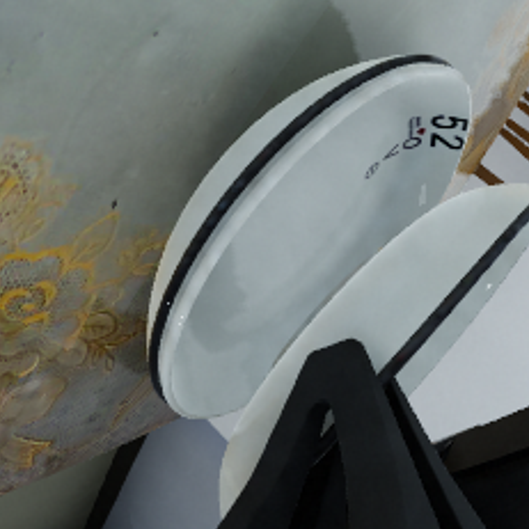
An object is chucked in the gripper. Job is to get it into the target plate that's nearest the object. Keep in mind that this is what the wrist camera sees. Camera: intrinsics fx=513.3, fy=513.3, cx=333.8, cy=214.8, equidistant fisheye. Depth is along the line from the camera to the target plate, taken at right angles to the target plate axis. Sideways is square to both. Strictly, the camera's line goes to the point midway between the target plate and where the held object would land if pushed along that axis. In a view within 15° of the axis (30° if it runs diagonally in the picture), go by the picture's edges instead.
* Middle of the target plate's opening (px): (343, 261)
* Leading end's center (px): (342, 325)
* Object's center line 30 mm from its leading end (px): (399, 375)
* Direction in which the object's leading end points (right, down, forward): [-0.72, -0.59, 0.36]
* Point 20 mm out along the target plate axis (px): (379, 291)
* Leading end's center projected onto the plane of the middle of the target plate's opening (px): (309, 296)

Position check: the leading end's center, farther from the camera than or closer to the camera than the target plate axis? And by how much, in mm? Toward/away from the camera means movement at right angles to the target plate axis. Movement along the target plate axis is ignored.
Unclear from this view: somewhere between 10.0 mm closer and 4.0 mm farther. A closer look or another angle would help.

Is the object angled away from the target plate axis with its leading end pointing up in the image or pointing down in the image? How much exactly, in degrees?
0°

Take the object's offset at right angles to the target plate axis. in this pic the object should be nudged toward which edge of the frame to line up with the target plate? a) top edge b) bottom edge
a

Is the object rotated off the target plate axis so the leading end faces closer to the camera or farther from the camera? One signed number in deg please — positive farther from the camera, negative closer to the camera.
0
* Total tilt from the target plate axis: 1°
